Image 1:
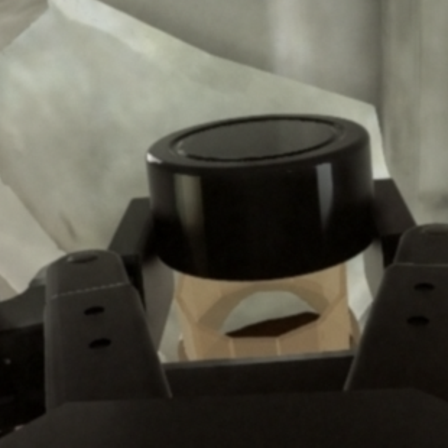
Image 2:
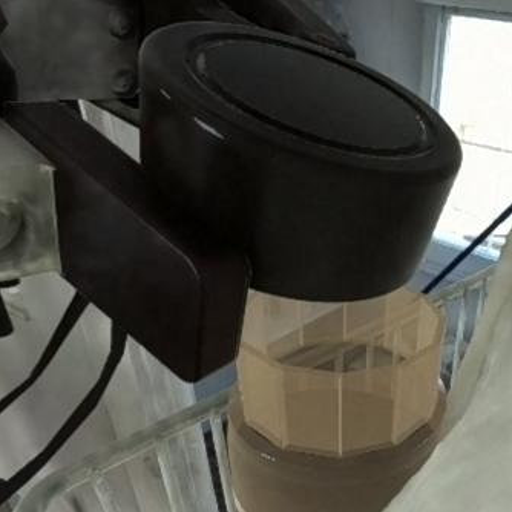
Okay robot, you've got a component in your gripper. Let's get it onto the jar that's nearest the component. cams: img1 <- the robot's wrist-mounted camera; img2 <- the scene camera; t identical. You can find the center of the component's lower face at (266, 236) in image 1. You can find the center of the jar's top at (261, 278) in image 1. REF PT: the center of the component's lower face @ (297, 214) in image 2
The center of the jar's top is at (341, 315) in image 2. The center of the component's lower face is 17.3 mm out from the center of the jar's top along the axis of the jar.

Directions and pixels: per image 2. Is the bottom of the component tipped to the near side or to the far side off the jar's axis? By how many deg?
far side, 12 deg

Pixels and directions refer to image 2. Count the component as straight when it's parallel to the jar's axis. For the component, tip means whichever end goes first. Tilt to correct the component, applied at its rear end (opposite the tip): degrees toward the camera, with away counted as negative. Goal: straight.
-12°

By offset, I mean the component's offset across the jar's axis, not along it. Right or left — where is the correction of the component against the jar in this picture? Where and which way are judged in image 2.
Right

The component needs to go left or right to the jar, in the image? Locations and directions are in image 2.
Right

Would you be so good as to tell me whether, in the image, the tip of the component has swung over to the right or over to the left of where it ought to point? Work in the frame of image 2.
It has swung 13° over to the left.

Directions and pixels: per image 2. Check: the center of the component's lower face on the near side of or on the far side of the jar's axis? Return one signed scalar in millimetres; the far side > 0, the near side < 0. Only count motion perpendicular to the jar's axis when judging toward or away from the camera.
3.5

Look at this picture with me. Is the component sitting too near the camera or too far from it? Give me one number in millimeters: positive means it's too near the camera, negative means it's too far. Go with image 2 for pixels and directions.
-3.5 mm
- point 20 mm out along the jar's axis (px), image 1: (253, 204)
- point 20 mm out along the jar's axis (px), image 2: (341, 207)
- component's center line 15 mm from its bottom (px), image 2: (315, 128)
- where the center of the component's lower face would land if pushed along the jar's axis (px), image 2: (301, 306)
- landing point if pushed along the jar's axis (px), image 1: (272, 301)

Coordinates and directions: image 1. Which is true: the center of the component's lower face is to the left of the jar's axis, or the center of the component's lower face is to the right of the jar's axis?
right

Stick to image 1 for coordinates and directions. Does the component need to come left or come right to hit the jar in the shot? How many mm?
Left, 1.9 mm
